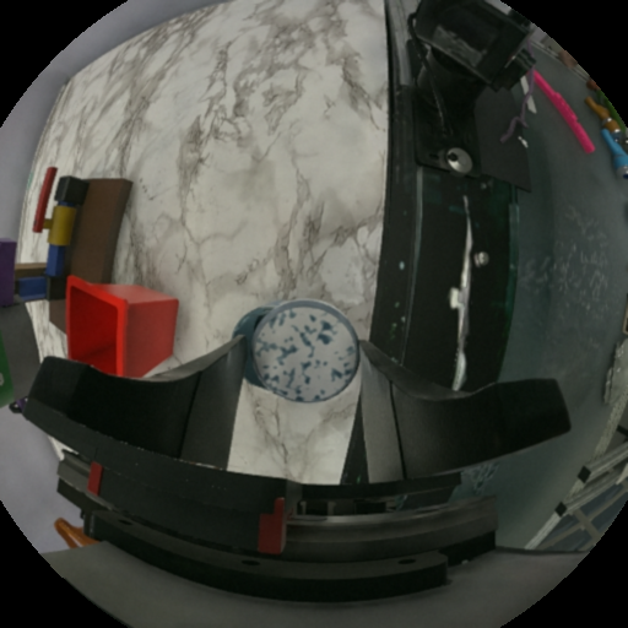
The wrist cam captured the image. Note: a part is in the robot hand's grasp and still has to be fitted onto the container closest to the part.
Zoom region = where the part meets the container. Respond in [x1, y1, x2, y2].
[220, 210, 460, 450]
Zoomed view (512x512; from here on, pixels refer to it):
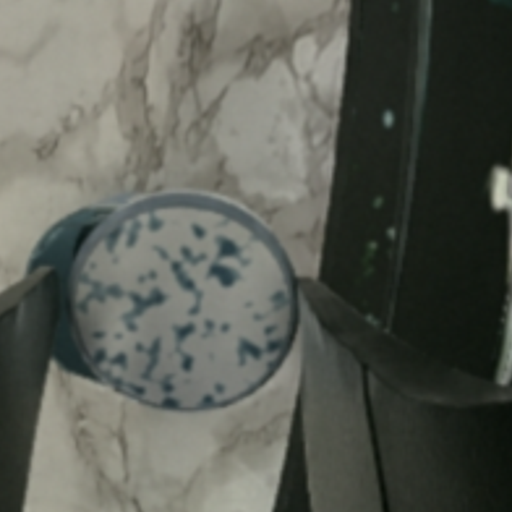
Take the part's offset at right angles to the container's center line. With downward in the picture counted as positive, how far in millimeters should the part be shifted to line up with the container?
+7.3 mm
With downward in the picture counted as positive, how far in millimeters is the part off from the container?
-7.3 mm
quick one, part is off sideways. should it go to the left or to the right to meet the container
to the left
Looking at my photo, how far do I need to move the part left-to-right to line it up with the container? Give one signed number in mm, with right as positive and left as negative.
-28.7 mm
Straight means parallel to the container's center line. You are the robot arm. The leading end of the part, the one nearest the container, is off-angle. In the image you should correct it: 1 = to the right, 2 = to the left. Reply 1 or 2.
1
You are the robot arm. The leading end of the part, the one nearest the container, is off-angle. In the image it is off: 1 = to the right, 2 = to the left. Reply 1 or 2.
2
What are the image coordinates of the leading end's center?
[184, 300]
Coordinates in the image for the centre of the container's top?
[102, 305]
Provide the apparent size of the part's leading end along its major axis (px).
222
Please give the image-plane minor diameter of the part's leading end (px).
209
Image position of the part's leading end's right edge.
[296, 300]
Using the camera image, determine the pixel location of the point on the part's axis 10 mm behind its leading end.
[181, 312]
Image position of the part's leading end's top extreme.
[183, 188]
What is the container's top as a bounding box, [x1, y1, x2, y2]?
[21, 217, 191, 385]
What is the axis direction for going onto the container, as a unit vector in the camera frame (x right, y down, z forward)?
[0.09, -0.15, 0.98]
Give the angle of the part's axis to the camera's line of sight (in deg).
19
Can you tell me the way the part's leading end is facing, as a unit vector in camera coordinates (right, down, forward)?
[0.03, -0.19, 0.98]
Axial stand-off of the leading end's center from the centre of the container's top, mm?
15.0 mm
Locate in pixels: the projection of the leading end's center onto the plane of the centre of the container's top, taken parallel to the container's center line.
[189, 287]
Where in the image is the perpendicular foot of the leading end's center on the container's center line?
[89, 320]
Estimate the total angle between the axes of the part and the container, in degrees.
4
